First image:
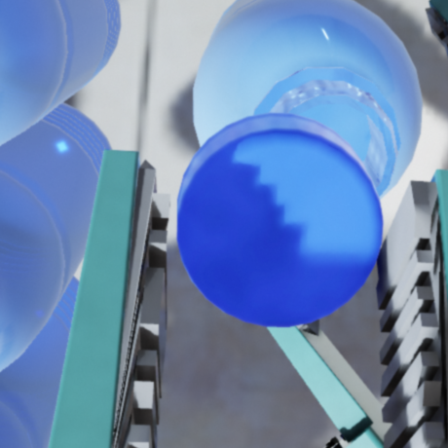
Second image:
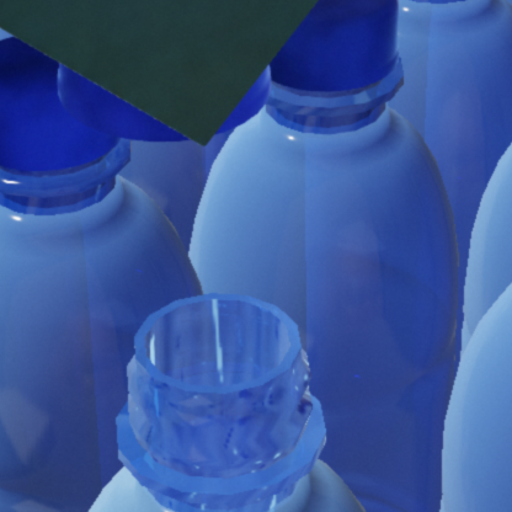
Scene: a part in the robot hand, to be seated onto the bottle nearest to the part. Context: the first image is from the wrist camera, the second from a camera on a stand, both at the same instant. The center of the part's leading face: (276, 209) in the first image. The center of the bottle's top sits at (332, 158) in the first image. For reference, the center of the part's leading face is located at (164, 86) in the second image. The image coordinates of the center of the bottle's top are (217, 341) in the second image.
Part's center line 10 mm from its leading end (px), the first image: (280, 226)
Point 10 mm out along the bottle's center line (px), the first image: (337, 169)
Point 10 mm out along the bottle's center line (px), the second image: (215, 284)
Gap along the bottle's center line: 36.4 mm
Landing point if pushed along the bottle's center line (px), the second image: (175, 302)
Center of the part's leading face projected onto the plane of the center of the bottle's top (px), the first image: (269, 160)
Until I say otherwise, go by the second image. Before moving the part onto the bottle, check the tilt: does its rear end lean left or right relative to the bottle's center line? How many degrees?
1 deg right
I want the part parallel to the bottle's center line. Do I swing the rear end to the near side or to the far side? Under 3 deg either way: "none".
none
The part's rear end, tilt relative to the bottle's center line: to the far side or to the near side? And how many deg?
1 deg to the near side
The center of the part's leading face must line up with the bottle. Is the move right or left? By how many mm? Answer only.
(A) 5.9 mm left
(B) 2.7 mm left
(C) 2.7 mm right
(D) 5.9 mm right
D
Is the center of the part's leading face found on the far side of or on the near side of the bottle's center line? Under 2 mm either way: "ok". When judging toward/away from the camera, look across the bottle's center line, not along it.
Far side
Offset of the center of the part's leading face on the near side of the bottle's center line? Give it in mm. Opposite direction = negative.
-10.2
